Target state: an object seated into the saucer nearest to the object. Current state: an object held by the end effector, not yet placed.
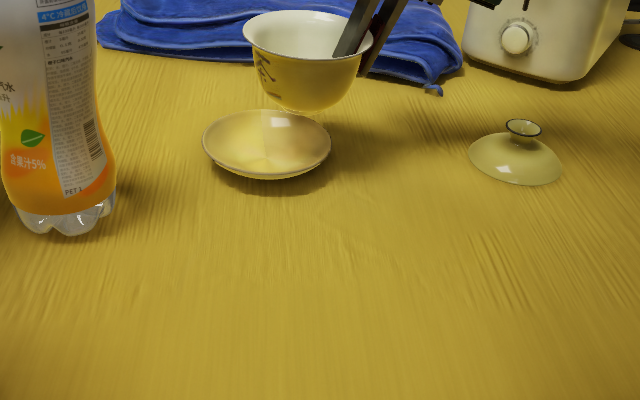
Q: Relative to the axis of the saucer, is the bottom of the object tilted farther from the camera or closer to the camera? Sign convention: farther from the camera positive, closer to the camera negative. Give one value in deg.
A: 0
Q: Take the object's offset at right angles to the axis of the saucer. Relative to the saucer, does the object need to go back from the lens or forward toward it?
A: Forward toward the lens, 11.1 mm.
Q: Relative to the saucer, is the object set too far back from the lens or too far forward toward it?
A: Too far back from the lens, 11.1 mm.
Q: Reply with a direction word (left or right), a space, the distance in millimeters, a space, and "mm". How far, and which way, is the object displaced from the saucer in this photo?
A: right 25.3 mm
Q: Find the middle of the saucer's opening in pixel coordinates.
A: (267, 138)
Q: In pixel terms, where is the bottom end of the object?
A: (303, 105)
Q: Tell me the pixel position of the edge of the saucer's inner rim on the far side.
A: (269, 110)
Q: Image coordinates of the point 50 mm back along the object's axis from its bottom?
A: (307, 40)
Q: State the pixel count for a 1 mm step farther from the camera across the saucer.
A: 0.7
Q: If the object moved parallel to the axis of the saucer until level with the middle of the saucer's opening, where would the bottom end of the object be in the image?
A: (301, 133)
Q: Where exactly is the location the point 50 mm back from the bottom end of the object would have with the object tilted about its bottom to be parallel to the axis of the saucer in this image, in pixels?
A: (307, 40)
